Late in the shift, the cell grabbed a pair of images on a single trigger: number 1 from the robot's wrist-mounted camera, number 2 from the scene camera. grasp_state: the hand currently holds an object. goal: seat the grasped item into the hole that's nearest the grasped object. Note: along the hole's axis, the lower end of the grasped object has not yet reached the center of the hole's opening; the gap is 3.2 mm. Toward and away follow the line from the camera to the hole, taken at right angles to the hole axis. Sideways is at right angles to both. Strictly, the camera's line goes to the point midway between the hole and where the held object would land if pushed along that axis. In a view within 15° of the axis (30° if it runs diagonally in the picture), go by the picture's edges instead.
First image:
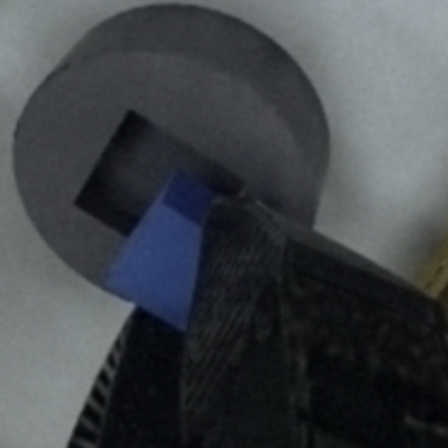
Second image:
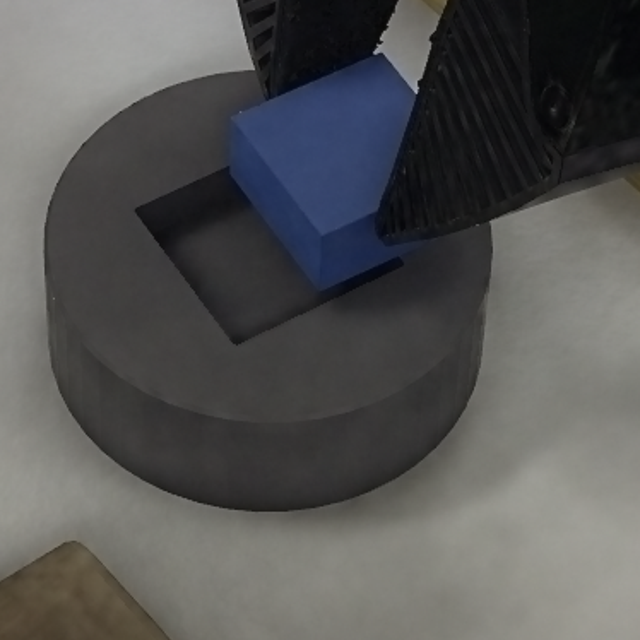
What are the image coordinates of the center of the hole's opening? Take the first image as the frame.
(159, 195)

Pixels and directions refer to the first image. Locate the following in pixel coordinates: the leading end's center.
(200, 241)

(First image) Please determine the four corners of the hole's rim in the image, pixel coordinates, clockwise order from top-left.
(129, 108), (252, 185), (186, 272), (72, 204)

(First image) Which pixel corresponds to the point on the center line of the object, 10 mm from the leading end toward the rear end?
(188, 272)

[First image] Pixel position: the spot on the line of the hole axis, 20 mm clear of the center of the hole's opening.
(127, 256)

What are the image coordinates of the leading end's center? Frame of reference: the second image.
(349, 199)

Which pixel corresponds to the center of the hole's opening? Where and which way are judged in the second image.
(268, 237)

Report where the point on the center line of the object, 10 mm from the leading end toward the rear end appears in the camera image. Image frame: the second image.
(351, 151)

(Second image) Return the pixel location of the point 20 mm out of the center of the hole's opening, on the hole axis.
(271, 142)

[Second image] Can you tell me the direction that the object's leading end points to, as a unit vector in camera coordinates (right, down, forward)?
[-0.03, 0.61, 0.79]

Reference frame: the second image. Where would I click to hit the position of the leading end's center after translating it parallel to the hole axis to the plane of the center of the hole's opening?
(348, 213)

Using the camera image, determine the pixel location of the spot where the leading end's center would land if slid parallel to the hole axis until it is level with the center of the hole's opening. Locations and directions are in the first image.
(204, 232)

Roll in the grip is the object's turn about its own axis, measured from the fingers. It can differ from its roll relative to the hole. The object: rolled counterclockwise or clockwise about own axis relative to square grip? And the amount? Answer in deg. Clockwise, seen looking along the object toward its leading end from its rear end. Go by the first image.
Clockwise, 1 degree

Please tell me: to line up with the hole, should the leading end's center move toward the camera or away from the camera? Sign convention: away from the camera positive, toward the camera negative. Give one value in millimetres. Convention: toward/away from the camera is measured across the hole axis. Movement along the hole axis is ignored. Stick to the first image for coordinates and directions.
-3.7

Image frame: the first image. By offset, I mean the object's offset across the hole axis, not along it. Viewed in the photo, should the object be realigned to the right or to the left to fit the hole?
Left

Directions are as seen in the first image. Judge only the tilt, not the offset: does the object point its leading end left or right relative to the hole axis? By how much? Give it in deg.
Left, 1 degree
